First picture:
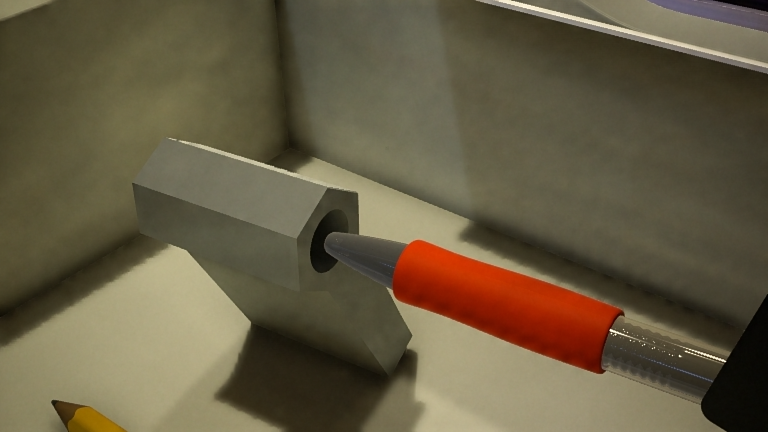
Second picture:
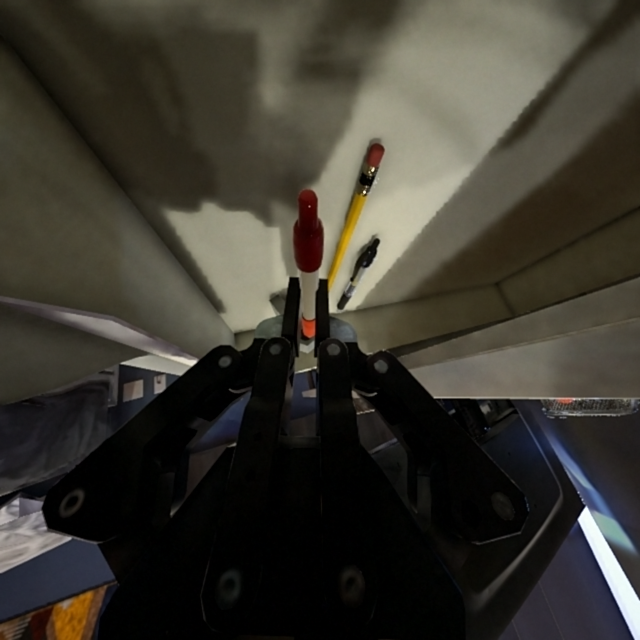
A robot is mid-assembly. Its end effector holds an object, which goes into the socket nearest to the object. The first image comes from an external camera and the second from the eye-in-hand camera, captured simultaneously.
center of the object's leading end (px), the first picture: (329, 241)
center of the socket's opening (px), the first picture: (329, 241)
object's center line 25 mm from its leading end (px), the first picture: (446, 283)
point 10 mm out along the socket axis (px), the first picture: (373, 255)
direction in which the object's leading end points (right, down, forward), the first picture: [-0.84, -0.28, 0.46]
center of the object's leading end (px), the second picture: (309, 335)
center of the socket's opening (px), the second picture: (305, 334)
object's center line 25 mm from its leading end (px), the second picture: (309, 327)
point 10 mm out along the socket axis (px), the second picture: (305, 331)
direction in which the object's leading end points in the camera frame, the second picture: [-0.05, 0.34, 0.94]
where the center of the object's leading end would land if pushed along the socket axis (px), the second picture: (309, 336)
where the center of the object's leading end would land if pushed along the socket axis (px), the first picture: (317, 237)

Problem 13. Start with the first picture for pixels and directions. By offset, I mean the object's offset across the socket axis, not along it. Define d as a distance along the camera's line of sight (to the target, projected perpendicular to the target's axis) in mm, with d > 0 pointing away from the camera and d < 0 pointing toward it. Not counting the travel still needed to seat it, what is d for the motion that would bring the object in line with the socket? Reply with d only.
4.7

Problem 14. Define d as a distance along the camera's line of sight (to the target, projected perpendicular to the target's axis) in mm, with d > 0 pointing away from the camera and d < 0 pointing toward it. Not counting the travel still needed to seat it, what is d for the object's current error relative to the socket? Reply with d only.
-4.7

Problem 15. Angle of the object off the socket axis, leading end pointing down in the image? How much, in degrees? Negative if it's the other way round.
-1

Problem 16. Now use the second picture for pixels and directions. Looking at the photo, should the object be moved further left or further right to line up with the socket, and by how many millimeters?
Further left, 4.3 mm

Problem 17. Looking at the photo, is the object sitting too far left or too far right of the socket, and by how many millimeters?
Too far right, 4.3 mm

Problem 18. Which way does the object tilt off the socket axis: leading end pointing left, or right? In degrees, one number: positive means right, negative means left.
0
